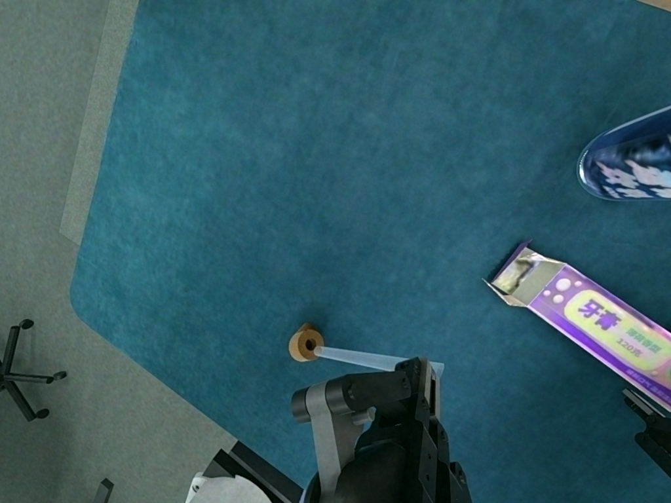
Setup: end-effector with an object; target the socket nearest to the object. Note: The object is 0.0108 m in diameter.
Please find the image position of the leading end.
(318, 350)

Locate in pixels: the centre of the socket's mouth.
(311, 344)

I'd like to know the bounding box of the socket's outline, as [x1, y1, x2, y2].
[305, 338, 316, 350]

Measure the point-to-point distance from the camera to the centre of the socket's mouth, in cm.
35.4 cm

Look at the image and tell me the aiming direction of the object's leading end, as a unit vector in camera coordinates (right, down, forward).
[-0.47, 0.23, 0.85]

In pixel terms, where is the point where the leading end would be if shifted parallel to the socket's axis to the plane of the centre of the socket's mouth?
(314, 351)

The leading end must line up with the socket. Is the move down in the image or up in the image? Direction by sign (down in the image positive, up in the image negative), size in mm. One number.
-8.8

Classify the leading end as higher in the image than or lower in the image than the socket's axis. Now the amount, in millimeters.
Lower, 8.8 mm

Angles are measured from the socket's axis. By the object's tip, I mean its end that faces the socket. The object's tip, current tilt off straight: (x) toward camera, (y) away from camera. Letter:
y

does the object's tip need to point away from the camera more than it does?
no

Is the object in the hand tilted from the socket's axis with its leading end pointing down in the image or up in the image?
Up

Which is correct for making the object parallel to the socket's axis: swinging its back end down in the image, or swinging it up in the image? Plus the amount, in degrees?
Up, 8 deg

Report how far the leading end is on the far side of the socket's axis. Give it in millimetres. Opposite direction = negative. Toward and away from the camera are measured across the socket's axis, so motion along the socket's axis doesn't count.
2.6

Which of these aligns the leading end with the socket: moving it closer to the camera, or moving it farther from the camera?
Closer
